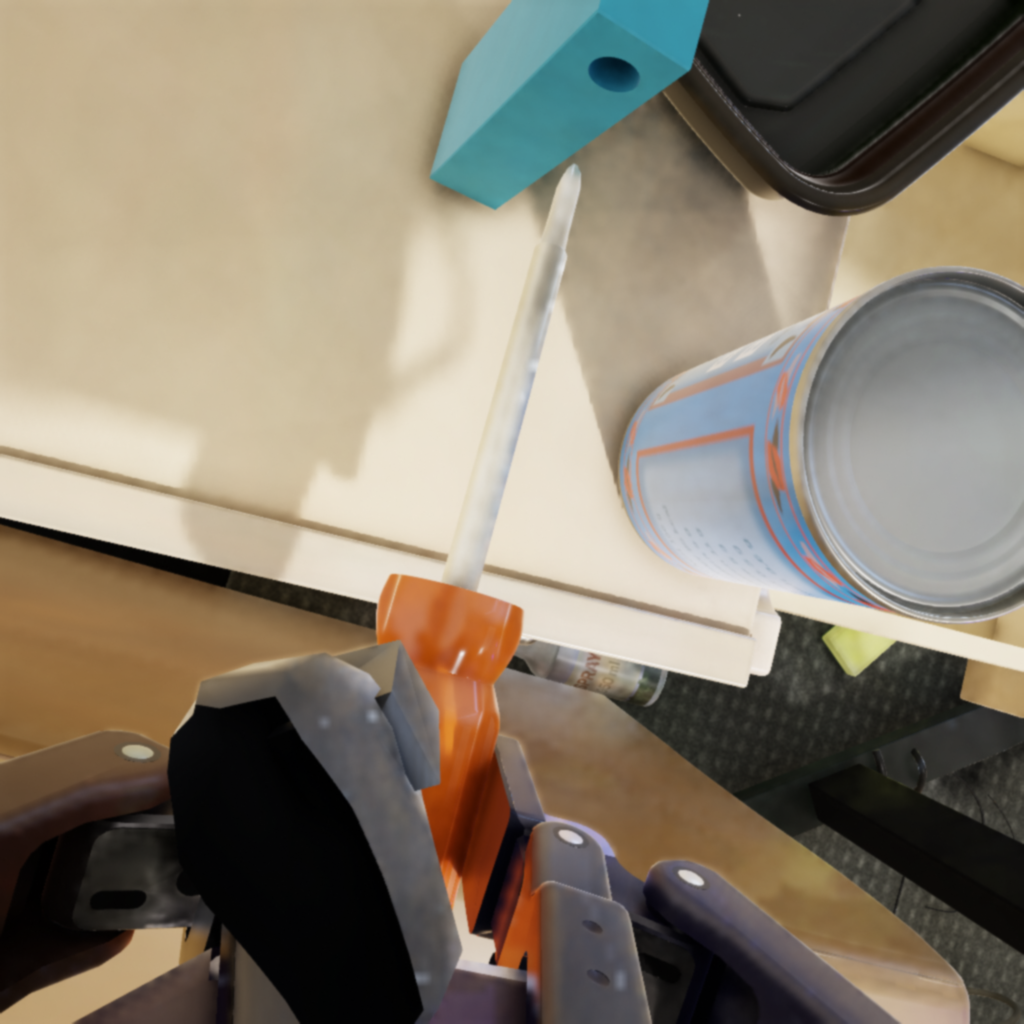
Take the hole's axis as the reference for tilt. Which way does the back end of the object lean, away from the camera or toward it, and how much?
Toward the camera, 8 degrees.
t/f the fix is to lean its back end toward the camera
false
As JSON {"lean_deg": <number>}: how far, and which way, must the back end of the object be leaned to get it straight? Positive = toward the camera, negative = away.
{"lean_deg": -8}
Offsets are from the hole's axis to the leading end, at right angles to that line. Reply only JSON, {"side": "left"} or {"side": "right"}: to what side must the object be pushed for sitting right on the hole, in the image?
{"side": "right"}
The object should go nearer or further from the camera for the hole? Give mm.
Nearer, 3 mm.
